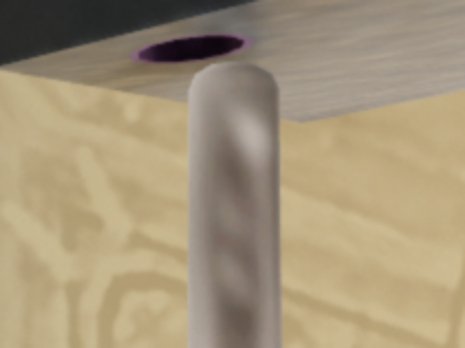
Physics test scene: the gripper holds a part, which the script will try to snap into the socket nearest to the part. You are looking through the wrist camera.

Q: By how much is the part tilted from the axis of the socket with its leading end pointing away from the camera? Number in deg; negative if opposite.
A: -7
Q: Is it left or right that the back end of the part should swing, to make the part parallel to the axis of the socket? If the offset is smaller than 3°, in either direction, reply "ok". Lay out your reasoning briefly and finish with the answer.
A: Leading end at [232, 61]
30 mm back along its center line: [235, 294]
If it were straight, that would be at [264, 294]
The difference has a component of 28.2 px left
At about 7.88 px/mm, that's 28.2 / 7.88 = 3.6 mm
Its back end leans asin(3.6 / 30) = 7° that way, so its leading end points right
Final answer: Right
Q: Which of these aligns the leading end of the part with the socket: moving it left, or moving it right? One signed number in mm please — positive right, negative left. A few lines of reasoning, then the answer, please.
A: Leading end at [232, 61], socket at [191, 49]
Gap along the axis ≈ 1.9 mm
Pushed straight in, it lands at [230, 47]
Its miss has a component of 39.1 px right
Scale that way ≈ 7.51 px/mm
Offset = 39.1 / 7.51 = 5.2 mm
Final answer: -5.2
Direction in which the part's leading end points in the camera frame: [-0.02, -0.98, 0.19]
